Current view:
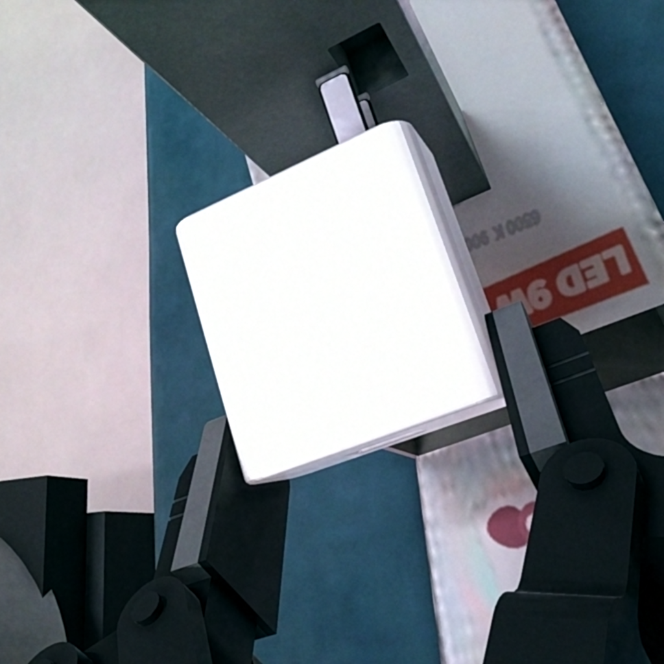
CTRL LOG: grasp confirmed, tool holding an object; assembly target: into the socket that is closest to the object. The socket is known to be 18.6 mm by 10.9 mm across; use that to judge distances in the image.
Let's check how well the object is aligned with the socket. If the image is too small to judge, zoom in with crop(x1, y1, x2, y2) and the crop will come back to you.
crop(160, 0, 530, 370)
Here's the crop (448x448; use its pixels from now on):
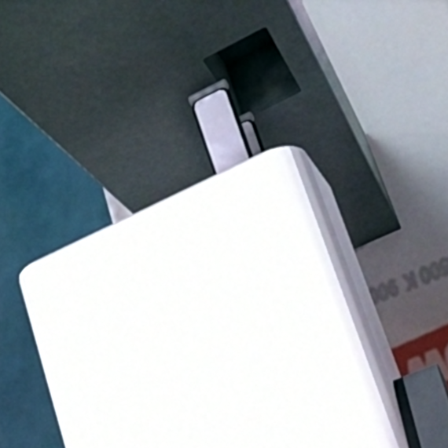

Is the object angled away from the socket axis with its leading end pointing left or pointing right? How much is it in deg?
left, 1°

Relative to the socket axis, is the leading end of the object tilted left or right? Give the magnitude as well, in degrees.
left, 1°

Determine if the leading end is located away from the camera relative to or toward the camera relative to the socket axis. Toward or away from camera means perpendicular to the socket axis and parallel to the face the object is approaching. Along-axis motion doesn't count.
away

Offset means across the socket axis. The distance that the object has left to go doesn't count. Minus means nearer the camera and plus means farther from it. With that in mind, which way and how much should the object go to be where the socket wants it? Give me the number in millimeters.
-1.6 mm

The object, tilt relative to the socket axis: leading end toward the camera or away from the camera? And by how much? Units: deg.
toward, 7°

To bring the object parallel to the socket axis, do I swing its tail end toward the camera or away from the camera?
toward

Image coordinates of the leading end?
(220, 104)

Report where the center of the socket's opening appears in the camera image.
(254, 76)

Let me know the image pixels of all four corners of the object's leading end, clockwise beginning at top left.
(186, 95), (223, 76), (252, 113), (218, 130)

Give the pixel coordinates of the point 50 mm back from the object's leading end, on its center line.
(319, 387)

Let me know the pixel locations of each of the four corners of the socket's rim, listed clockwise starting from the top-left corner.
(202, 59), (265, 26), (301, 91), (244, 119)

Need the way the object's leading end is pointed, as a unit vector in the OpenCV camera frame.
[-0.30, -0.93, 0.23]

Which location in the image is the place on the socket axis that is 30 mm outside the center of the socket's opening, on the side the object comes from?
(308, 232)

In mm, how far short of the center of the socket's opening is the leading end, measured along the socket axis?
1.7 mm

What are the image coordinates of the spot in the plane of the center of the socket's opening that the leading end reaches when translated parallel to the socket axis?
(218, 96)

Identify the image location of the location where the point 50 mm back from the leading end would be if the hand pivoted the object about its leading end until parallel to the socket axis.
(310, 378)

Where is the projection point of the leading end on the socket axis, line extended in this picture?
(257, 84)
